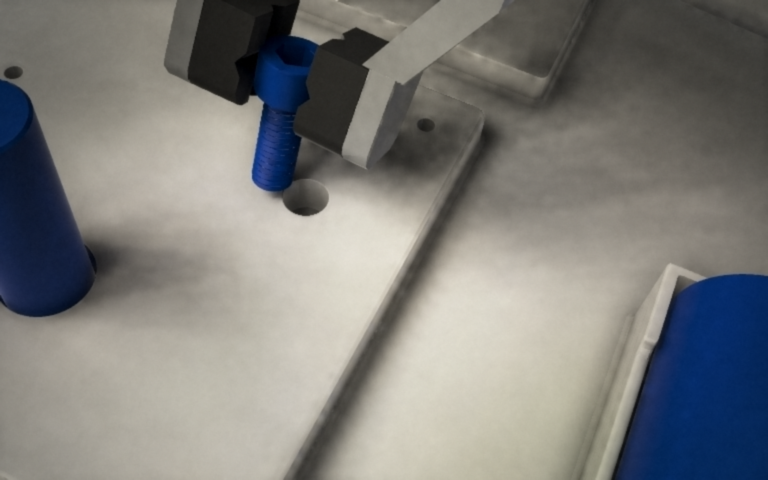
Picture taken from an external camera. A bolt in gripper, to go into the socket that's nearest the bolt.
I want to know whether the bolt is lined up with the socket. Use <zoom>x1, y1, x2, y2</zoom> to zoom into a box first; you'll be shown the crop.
<zoom>170, 30, 380, 240</zoom>
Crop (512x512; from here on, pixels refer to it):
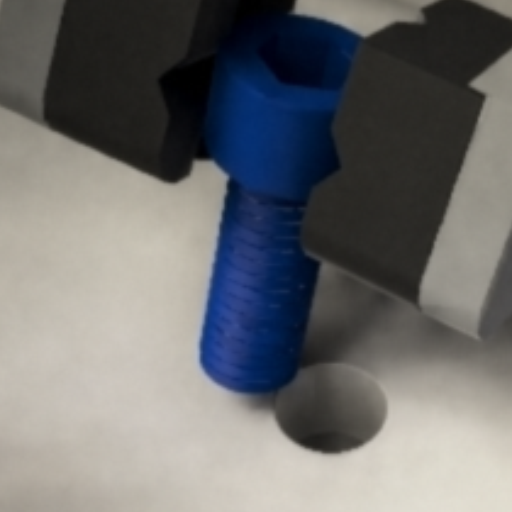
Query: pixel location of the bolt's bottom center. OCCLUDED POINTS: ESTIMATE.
(248, 361)
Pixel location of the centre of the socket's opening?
(331, 406)
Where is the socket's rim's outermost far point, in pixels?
(329, 363)
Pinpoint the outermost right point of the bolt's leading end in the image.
(298, 367)
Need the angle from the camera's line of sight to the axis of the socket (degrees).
38
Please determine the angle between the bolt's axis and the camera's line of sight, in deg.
51
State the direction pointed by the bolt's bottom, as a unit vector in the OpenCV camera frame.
[-0.24, 0.71, 0.66]
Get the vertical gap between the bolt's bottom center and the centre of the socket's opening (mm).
2.0
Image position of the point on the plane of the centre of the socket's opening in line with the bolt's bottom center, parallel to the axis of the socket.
(248, 376)
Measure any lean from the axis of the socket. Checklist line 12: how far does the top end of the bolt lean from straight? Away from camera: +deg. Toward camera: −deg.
11°
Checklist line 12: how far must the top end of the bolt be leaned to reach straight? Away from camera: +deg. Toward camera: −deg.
-11°
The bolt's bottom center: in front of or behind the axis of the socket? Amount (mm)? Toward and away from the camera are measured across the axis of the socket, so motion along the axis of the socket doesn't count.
3.2 mm behind
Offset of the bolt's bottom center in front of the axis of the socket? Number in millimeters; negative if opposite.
-3.2
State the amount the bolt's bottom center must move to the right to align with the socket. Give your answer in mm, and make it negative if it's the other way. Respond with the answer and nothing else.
6.5
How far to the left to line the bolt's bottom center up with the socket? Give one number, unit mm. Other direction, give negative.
-6.5
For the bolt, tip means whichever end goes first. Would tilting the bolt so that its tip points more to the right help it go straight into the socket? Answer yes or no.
yes
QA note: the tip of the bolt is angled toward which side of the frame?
Left
